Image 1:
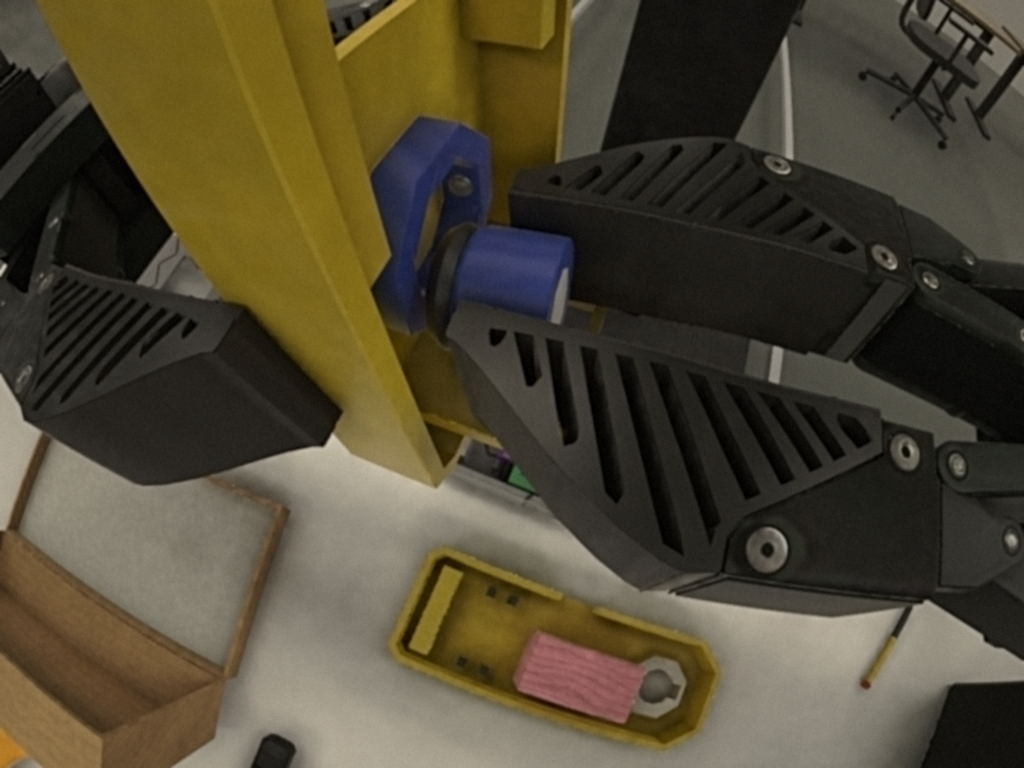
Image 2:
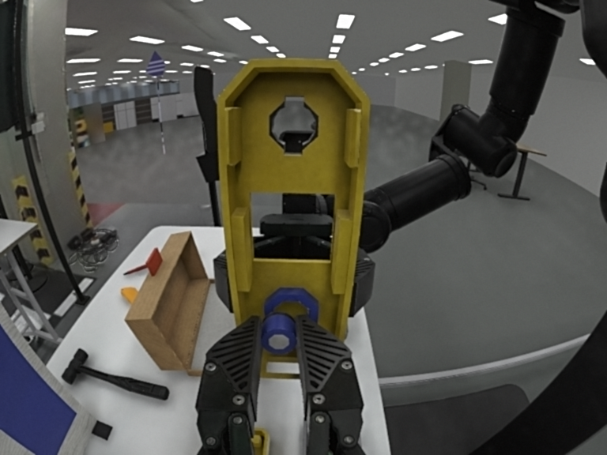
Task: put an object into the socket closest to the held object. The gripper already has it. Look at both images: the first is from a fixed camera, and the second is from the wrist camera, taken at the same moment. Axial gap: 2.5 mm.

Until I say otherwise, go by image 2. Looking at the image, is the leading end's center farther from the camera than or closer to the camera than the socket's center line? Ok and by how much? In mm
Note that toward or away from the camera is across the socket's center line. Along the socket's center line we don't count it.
4 mm farther
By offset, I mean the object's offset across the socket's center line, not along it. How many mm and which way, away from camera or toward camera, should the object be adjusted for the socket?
4 mm toward the camera.
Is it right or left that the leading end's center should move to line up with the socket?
Right
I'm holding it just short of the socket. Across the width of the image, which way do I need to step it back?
To the right.
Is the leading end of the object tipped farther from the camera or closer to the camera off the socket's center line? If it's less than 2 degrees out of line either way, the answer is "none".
Farther
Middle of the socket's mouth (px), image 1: (451, 231)
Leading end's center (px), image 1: (447, 284)
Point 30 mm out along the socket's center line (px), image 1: (619, 279)
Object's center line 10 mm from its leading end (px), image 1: (503, 294)
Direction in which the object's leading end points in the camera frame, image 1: [-0.96, -0.22, 0.19]
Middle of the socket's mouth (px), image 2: (291, 316)
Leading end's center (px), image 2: (278, 322)
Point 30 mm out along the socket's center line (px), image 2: (289, 349)
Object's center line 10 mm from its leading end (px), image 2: (278, 332)
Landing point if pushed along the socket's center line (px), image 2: (278, 320)
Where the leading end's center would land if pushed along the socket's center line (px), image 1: (434, 280)
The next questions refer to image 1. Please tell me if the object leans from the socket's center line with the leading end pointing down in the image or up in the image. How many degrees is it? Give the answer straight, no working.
6 degrees down
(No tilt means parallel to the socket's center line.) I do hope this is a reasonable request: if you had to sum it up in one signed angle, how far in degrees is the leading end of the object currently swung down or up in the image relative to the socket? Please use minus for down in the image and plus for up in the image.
-6°
